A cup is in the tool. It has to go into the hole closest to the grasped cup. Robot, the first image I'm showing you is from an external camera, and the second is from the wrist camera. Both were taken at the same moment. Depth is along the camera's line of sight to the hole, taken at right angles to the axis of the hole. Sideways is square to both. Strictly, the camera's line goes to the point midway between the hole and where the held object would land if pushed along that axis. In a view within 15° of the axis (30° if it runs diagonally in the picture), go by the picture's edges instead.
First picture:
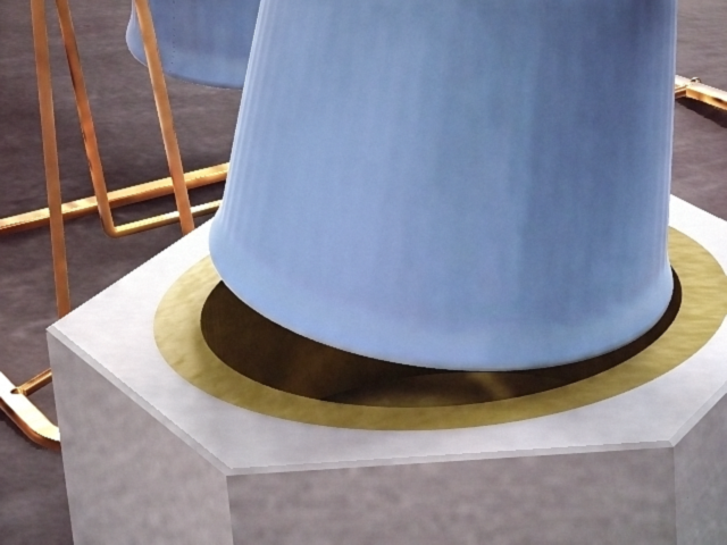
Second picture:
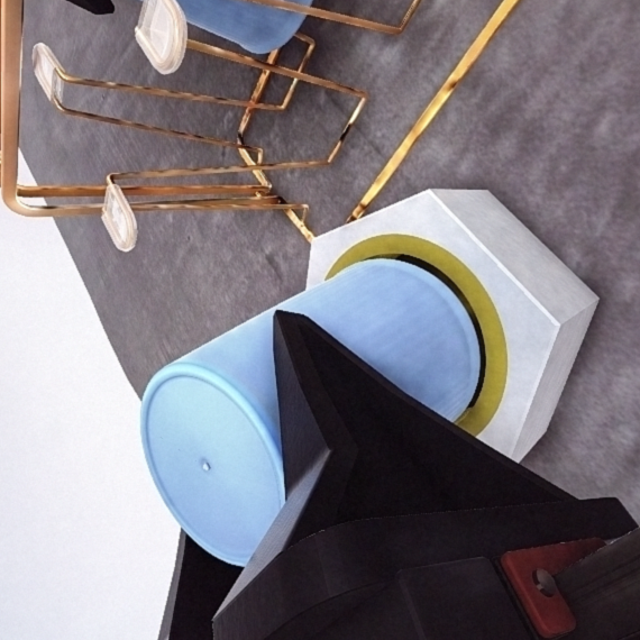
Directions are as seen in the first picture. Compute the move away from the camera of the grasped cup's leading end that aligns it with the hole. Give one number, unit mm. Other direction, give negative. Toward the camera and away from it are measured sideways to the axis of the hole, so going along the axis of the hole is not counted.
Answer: 0.0
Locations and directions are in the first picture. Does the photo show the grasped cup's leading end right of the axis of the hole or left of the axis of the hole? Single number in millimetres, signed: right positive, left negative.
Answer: 0.5
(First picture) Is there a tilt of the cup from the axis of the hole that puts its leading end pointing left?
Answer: Yes
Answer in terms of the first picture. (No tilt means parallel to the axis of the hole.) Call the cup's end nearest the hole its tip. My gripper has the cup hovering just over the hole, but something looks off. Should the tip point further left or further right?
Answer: Further right.
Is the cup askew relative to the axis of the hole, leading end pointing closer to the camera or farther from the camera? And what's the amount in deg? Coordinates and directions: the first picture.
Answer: Farther, 3.1°
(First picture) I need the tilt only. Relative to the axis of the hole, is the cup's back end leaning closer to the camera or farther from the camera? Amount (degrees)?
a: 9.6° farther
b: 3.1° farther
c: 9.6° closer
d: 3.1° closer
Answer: d
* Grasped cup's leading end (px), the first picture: (440, 260)
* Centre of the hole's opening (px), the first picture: (440, 300)
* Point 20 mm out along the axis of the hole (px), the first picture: (433, 197)
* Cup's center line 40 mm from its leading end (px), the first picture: (464, 54)
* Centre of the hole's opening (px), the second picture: (394, 346)
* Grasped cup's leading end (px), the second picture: (385, 350)
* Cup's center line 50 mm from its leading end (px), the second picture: (325, 389)
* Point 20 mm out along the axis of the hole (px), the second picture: (368, 357)
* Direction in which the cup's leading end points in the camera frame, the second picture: [0.56, -0.22, 0.80]
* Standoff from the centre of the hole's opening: 7.8 mm
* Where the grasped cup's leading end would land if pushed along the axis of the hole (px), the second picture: (395, 346)
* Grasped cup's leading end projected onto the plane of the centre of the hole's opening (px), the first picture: (443, 299)
